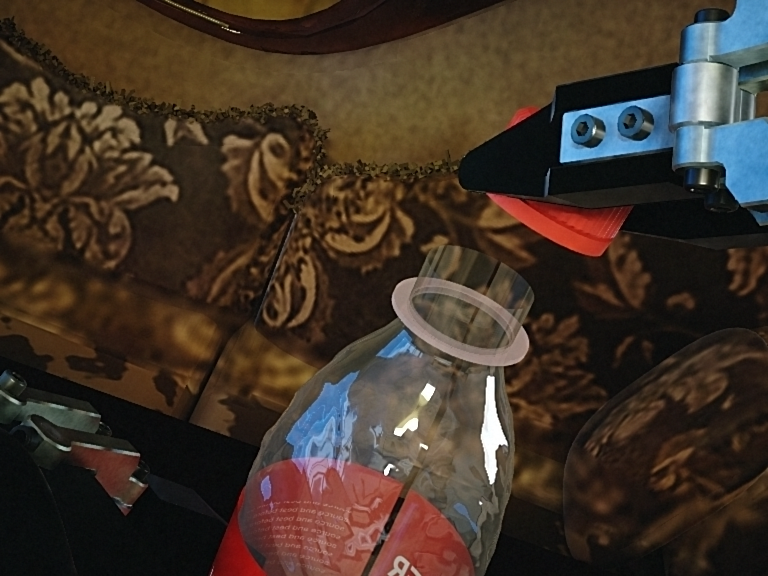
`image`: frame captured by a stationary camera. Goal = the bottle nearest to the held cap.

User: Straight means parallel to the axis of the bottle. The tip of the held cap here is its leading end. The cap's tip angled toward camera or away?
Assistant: toward
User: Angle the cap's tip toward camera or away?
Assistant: away
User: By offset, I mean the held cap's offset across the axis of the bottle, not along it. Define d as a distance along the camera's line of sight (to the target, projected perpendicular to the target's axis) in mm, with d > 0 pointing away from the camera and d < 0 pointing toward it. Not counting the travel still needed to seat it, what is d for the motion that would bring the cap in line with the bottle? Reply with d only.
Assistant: 4
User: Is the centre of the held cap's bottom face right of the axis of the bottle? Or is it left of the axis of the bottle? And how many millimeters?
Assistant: right, 6 mm
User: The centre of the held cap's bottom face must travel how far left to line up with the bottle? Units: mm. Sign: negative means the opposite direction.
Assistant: 6
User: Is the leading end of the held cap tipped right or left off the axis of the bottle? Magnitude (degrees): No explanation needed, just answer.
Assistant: left, 7 deg
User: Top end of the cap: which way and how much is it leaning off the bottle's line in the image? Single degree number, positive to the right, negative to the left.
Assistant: 7°
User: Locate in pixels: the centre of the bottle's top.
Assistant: (462, 316)
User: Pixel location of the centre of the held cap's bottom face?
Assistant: (539, 214)
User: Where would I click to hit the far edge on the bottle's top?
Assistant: (475, 289)
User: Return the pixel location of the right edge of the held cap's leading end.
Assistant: (602, 252)
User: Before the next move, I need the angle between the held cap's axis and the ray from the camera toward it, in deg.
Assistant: 78 deg
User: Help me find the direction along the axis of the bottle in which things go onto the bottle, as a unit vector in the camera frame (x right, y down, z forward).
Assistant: [-0.35, 0.83, 0.44]
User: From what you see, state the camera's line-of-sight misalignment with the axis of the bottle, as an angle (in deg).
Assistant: 64 deg
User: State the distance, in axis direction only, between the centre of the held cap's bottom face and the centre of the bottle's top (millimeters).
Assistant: 31 mm
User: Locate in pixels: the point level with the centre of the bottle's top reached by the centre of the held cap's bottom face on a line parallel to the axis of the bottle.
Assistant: (482, 335)
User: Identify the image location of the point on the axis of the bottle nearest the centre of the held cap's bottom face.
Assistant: (517, 196)
